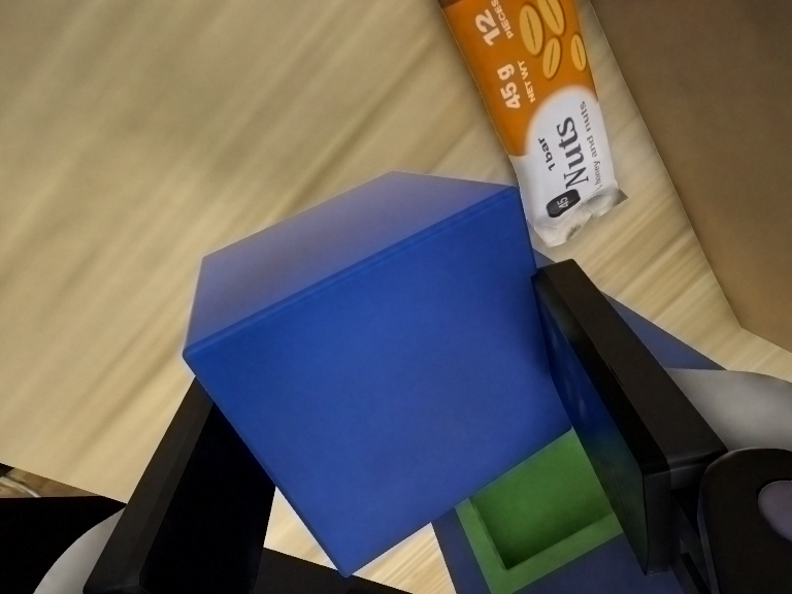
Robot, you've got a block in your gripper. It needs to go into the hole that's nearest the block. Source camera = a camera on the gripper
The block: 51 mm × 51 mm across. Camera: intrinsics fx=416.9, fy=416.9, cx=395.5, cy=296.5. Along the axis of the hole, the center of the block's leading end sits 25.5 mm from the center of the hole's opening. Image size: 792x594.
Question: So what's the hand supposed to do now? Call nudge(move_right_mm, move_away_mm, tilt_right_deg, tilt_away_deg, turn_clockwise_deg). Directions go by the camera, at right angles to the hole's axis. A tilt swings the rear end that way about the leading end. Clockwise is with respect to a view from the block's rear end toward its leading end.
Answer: nudge(30.6, 5.0, -4, -4, 9)
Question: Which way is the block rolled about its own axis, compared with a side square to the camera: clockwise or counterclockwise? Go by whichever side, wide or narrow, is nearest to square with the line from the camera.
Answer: Counterclockwise
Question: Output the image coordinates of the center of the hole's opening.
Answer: x=544, y=420
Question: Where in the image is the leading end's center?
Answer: x=412, y=422
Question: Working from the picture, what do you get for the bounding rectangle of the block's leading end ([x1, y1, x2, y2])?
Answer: [298, 330, 575, 582]
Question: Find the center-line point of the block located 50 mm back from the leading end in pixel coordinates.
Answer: x=326, y=233
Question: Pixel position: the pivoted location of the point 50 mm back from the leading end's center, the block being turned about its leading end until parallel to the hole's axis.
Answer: x=306, y=249
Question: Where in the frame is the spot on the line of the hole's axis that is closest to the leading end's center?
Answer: x=521, y=355
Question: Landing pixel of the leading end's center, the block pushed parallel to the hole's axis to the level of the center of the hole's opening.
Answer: x=448, y=480
